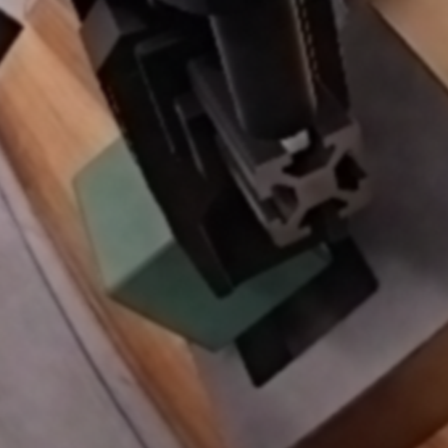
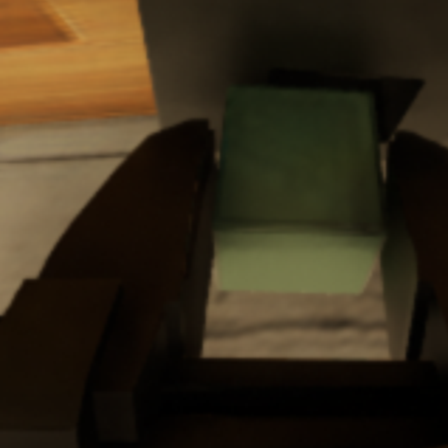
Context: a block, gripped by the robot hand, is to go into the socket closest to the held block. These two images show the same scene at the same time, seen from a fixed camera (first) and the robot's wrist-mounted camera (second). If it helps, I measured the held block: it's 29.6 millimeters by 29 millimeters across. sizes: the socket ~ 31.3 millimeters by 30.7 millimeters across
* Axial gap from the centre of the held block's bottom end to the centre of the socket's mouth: 2.2 mm
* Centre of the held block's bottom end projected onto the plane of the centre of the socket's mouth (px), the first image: (252, 258)
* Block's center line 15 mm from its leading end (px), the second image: (295, 189)
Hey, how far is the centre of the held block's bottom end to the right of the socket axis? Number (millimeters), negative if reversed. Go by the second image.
-8.6
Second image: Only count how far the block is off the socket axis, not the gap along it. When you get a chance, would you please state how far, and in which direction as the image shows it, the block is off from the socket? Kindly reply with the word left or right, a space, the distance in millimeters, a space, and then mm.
left 8.6 mm
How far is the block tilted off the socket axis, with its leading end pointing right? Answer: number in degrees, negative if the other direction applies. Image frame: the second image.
-1
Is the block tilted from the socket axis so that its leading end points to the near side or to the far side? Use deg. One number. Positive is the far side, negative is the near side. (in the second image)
9
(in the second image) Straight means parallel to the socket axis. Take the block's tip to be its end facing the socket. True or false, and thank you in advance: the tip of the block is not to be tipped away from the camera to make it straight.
True
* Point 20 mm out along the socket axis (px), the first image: (206, 242)
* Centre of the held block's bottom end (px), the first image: (245, 255)
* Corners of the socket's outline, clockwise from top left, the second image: (269, 67), (426, 79), (387, 143), (258, 135)
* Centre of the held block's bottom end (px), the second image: (296, 125)
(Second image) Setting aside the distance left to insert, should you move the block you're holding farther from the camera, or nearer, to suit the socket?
Nearer
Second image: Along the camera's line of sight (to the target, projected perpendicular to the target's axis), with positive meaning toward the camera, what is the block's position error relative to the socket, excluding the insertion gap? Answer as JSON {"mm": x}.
{"mm": -2.8}
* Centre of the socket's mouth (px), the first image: (282, 276)
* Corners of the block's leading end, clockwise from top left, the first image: (167, 247), (273, 160), (338, 261), (215, 357)
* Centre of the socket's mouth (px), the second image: (335, 110)
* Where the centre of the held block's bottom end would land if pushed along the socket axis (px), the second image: (296, 116)
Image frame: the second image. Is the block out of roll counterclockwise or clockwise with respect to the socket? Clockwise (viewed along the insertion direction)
Counterclockwise
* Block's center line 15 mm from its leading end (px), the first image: (197, 221)
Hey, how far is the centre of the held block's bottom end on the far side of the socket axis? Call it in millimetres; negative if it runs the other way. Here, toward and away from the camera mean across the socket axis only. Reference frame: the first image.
9.0
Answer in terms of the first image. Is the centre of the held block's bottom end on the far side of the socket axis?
Yes
